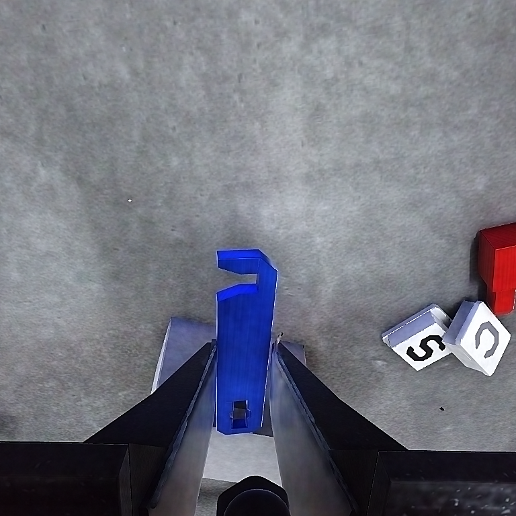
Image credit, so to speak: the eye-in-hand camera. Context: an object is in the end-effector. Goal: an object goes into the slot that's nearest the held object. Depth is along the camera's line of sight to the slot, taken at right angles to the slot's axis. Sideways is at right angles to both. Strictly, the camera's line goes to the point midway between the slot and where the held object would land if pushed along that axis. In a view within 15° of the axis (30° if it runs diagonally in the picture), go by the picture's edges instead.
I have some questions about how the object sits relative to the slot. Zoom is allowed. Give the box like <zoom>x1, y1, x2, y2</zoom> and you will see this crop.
<zoom>140, 270, 350, 480</zoom>
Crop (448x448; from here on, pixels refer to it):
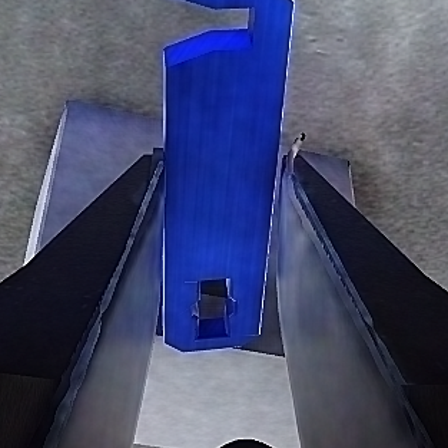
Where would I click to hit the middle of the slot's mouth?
(204, 280)
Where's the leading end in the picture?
(210, 340)
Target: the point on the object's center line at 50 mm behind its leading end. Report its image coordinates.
(222, 125)
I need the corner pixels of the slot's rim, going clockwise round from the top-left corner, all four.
(158, 259), (248, 276), (249, 302), (156, 285)
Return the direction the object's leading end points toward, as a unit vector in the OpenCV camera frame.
[-0.06, 0.82, 0.58]
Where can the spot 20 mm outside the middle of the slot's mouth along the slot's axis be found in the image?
(236, 213)
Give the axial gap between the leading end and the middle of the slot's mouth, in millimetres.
6.3 mm
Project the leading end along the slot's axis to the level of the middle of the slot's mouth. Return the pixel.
(200, 360)
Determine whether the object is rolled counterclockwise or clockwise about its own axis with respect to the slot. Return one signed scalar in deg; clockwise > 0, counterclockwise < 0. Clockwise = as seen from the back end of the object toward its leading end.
-7
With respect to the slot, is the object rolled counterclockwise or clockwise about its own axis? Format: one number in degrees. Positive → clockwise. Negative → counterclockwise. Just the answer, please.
-7
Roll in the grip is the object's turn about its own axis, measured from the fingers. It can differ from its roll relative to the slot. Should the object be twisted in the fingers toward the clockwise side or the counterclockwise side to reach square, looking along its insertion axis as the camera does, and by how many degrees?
the clockwise side, 7 degrees
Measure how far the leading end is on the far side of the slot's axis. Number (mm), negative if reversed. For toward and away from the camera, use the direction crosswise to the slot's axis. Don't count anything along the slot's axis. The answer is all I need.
-15.1
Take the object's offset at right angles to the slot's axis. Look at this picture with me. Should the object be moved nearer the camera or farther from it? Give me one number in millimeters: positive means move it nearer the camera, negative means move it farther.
-15.1 mm
